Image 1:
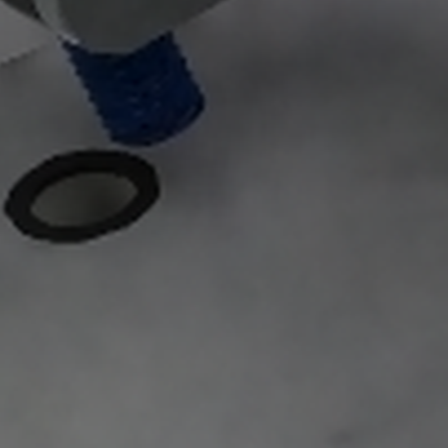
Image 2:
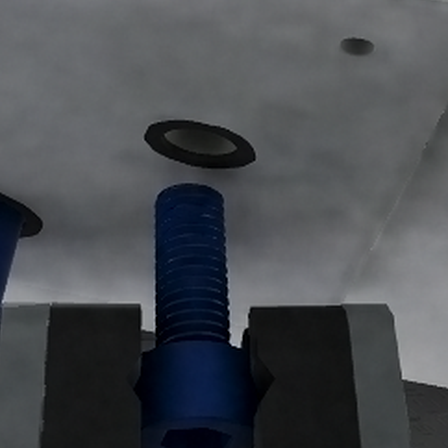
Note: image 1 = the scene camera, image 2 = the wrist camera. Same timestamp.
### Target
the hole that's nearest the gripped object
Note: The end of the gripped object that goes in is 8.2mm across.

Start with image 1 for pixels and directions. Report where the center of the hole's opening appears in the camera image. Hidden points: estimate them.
(82,194)
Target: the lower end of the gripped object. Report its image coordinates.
(158,120)
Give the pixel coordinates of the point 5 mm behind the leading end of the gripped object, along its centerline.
(132,70)
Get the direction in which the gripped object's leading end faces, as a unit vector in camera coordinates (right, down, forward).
[0.47, 0.80, 0.37]
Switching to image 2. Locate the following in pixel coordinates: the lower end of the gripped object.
(189,199)
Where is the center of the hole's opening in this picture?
(199,145)
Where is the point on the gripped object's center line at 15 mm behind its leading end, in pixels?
(192,320)
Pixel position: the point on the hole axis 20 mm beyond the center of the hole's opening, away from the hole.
(167,320)
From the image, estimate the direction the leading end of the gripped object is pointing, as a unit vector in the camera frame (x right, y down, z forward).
[-0.02, -0.73, 0.68]
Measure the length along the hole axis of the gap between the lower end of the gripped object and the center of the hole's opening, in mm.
3.6
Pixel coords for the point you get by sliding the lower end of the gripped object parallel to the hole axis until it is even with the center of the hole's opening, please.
(194,170)
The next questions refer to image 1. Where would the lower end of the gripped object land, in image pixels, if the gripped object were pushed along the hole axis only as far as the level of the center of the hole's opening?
(165,157)
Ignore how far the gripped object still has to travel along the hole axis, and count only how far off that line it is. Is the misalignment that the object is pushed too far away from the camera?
Yes
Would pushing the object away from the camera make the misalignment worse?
Yes
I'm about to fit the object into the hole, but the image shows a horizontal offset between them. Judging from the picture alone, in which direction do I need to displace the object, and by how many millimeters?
Left, 7.2 mm.
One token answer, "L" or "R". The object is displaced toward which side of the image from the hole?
R
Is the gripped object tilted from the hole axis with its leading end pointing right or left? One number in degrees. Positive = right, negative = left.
14
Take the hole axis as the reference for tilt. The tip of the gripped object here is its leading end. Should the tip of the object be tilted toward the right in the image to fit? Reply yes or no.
no
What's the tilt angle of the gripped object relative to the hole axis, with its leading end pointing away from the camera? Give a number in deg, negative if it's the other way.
-6
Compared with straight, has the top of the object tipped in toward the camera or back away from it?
It has tipped 6 degrees back away from the camera.
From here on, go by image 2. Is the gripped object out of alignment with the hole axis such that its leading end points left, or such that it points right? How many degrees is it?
11 deg left
